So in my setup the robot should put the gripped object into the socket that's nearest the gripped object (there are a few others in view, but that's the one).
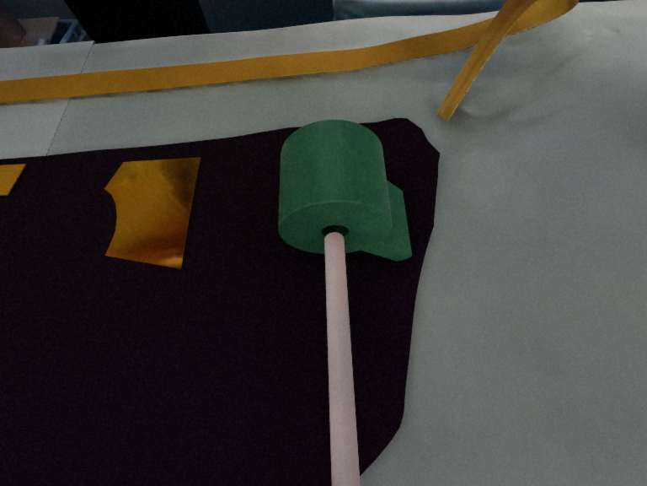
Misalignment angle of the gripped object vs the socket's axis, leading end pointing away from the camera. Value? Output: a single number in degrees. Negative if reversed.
+7
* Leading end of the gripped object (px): x=334, y=236
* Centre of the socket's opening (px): x=335, y=231
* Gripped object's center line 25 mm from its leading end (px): x=336, y=288
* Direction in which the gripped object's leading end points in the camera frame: [-0.02, -0.84, 0.54]
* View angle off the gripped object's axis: 56 degrees
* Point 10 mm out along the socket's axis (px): x=335, y=252
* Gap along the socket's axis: 2 mm
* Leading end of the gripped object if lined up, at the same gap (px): x=335, y=236
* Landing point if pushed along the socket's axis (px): x=333, y=232
